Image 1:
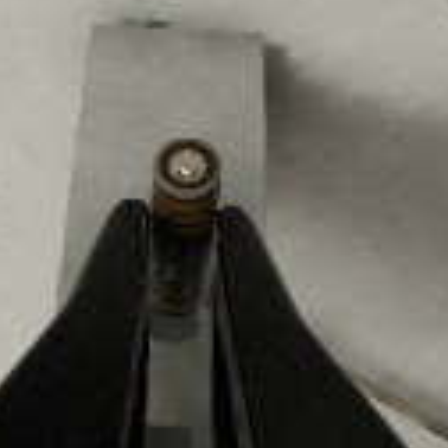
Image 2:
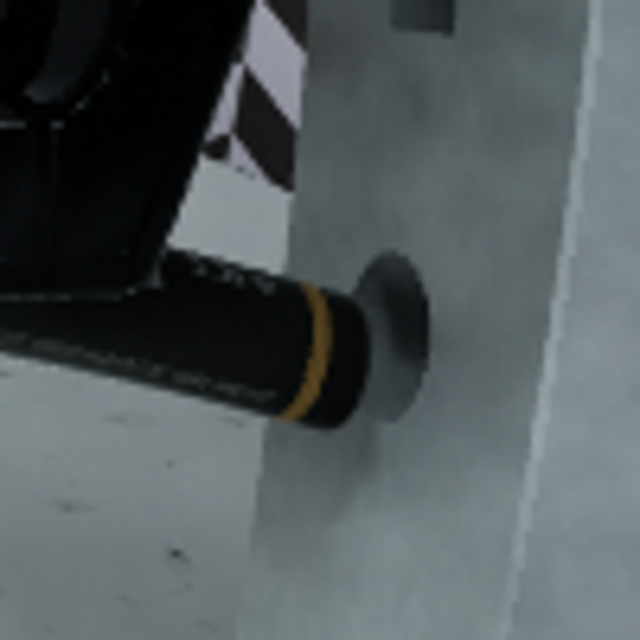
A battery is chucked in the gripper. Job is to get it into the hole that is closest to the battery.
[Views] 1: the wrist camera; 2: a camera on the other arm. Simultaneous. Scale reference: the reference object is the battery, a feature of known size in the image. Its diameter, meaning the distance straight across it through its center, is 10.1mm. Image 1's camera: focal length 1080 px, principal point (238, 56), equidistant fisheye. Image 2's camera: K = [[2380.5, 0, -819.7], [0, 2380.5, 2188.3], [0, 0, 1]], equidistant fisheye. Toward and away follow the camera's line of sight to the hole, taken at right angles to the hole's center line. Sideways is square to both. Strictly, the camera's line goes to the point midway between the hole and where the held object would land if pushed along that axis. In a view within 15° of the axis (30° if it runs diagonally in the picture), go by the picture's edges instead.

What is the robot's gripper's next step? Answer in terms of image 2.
Swing the battery's rear end 5° toward the bottom of the picture, pivoting on its leading end. Move the battery 3 mm toward the top of the picture and 1 mm nearer to the camera. Then guide it straight in.
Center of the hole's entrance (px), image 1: (170, 313)
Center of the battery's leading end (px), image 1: (176, 294)
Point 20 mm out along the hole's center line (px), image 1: (173, 251)
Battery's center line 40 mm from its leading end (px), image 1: (187, 175)
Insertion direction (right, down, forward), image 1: [-0.07, 0.69, 0.72]
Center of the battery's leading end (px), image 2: (348, 367)
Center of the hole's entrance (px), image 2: (386, 337)
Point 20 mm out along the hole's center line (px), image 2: (100, 288)
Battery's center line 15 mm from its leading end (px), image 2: (137, 312)
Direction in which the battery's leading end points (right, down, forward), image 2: [1.00, 0.02, 0.03]
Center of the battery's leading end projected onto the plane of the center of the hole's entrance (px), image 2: (375, 372)
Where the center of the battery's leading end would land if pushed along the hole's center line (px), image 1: (176, 300)
